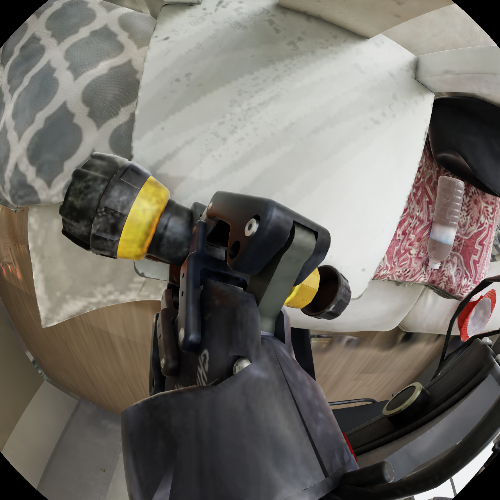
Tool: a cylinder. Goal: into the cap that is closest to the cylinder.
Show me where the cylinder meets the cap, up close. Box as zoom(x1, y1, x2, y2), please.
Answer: zoom(80, 130, 340, 390)
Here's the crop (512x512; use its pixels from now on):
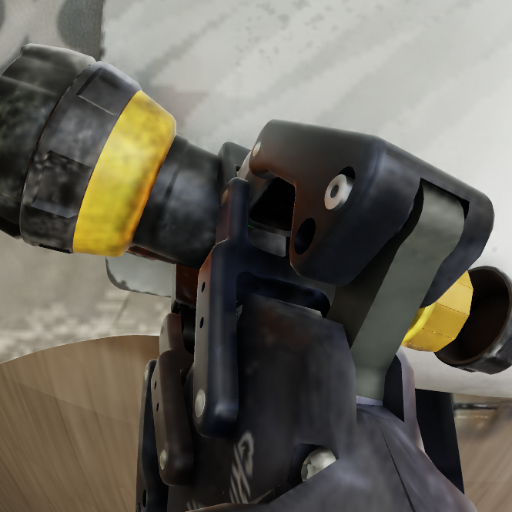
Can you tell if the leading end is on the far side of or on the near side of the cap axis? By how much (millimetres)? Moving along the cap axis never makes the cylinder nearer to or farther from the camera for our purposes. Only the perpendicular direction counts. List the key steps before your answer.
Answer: Leading end at (436, 305), cap at (468, 313)
Gap along the axis ≈ 13.6 mm
Pushed straight in, it lands at (454, 316)
Its miss has a component of 10.5 px to the far side
Scale that way ≈ 1.38 px/mm
Offset = 10.5 / 1.38 = 7.6 mm
Answer: Far side, 7.6 mm
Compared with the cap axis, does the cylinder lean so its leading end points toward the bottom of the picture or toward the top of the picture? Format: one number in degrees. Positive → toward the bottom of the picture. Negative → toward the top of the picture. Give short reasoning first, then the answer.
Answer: Leading end at (436, 305)
50 mm back along its center line: (349, 271)
If it were straight, that would be at (356, 257)
The difference has a component of 14.8 px toward the bottom of the picture
At about 2.41 px/mm, that's 14.8 / 2.41 = 6.1 mm
Its back end leans asin(6.1 / 50) = 7° that way, so its leading end points toward the top of the picture
Answer: -7
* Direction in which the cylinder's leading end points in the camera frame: [0.84, 0.36, 0.41]
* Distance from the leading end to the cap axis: 8.7 mm
